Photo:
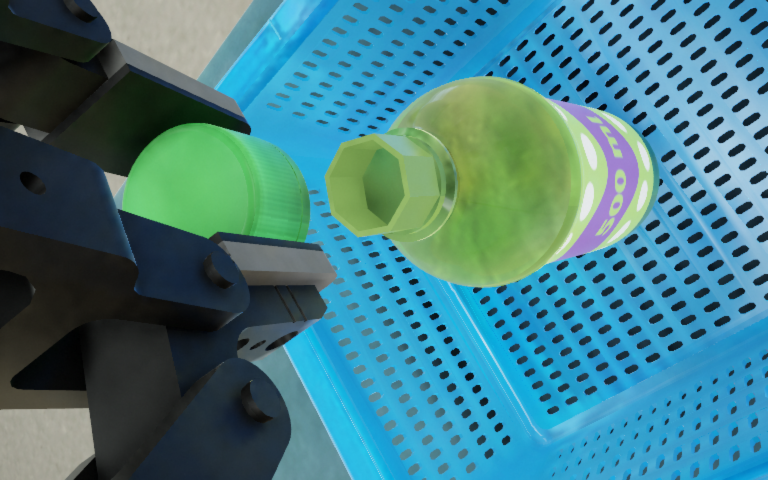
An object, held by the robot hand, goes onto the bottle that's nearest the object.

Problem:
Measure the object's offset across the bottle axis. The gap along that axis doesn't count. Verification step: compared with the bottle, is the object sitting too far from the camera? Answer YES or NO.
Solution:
YES
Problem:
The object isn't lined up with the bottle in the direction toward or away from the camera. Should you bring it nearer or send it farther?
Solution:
Nearer
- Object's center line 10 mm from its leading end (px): [213, 208]
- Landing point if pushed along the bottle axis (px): [348, 206]
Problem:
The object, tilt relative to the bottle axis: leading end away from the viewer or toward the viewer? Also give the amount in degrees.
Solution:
12.7° away
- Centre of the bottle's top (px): [365, 186]
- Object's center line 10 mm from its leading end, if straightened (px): [204, 216]
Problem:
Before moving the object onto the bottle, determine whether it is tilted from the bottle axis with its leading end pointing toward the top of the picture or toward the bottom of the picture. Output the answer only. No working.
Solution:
Down
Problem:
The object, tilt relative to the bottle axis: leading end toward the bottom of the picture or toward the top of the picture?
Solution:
Down
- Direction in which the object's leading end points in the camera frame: [0.35, 0.06, 0.93]
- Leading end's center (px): [242, 214]
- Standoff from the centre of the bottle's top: 35.7 mm
